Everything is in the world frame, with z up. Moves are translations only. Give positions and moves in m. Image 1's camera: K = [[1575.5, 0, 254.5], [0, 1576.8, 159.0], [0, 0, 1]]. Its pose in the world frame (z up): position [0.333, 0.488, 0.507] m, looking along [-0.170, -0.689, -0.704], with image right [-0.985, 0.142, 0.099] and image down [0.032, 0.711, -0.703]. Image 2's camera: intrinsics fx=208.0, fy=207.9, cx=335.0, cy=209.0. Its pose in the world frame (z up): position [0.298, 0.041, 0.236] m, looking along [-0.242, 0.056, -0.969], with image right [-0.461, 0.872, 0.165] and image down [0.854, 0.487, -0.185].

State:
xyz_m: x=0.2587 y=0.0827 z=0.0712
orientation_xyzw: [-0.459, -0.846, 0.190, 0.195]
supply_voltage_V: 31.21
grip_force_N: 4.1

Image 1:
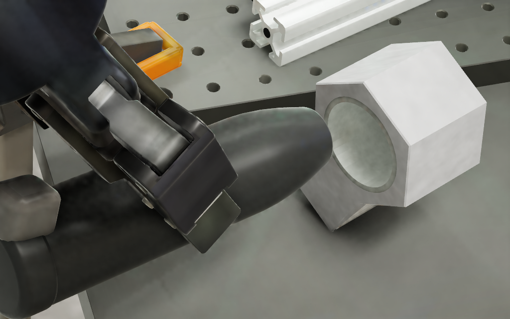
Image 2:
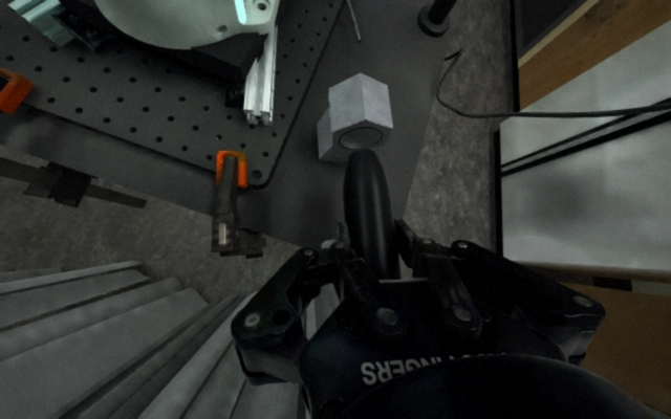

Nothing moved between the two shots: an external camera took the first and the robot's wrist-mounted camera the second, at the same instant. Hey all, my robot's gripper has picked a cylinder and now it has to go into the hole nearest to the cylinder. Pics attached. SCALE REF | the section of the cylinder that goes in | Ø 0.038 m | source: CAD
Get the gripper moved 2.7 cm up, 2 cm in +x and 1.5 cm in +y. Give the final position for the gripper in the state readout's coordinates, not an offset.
x=0.2787 y=0.0977 z=0.0982
